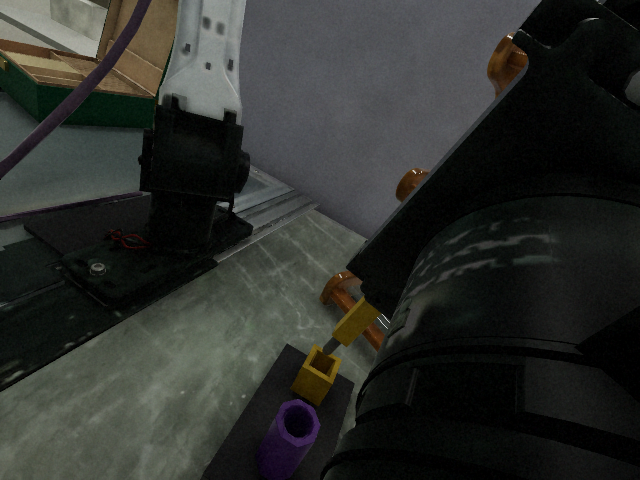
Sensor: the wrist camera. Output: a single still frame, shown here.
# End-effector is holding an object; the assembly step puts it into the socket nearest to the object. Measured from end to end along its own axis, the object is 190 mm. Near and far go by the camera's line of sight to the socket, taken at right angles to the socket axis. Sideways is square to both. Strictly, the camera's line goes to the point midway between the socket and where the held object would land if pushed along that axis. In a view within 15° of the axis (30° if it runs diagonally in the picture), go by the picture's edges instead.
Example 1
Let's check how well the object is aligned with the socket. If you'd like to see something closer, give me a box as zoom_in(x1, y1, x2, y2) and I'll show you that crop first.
zoom_in(260, 290, 360, 390)
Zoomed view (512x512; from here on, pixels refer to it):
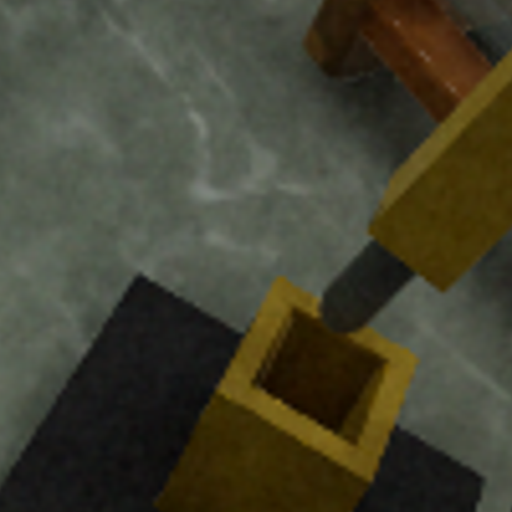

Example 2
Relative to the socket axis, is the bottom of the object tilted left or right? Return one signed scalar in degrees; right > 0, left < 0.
-11

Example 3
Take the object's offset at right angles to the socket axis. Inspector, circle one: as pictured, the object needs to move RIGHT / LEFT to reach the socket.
Right

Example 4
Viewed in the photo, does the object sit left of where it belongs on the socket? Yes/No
Yes

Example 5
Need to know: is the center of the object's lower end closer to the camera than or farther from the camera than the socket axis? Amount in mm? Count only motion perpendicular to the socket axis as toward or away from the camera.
1 mm farther

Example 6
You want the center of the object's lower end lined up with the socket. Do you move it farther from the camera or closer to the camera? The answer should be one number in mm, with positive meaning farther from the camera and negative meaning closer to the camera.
-1
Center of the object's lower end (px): x=333, y=318
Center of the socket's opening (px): x=322, y=372
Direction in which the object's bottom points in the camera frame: [-0.54, 0.71, 0.45]
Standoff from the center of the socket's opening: 10 mm
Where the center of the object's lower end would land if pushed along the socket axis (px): x=310, y=359
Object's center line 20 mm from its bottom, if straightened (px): x=383, y=231
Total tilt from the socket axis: 12°
